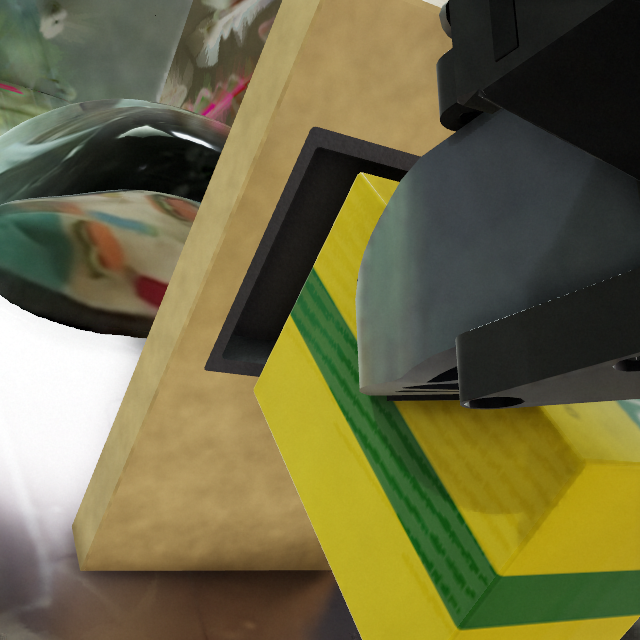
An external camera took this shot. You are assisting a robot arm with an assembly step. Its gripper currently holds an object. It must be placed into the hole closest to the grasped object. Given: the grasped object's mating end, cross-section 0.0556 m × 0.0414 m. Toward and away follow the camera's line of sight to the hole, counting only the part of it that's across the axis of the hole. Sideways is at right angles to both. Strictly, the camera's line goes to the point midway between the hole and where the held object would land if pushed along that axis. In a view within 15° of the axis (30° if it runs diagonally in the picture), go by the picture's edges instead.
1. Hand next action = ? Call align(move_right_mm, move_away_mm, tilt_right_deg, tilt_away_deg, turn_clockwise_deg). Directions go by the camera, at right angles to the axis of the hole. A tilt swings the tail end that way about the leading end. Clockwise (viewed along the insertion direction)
align(-3.6, 2.8, 0, -2, 0)
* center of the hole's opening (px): (346, 274)
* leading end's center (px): (382, 300)
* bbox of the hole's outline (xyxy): [220, 145, 474, 377]
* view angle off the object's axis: 46°
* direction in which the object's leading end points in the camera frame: [-0.36, -0.61, 0.71]
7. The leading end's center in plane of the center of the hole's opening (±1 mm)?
no
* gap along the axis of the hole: 16.6 mm
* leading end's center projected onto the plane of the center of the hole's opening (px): (354, 258)
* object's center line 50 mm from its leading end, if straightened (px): (493, 465)
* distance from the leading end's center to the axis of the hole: 4.5 mm
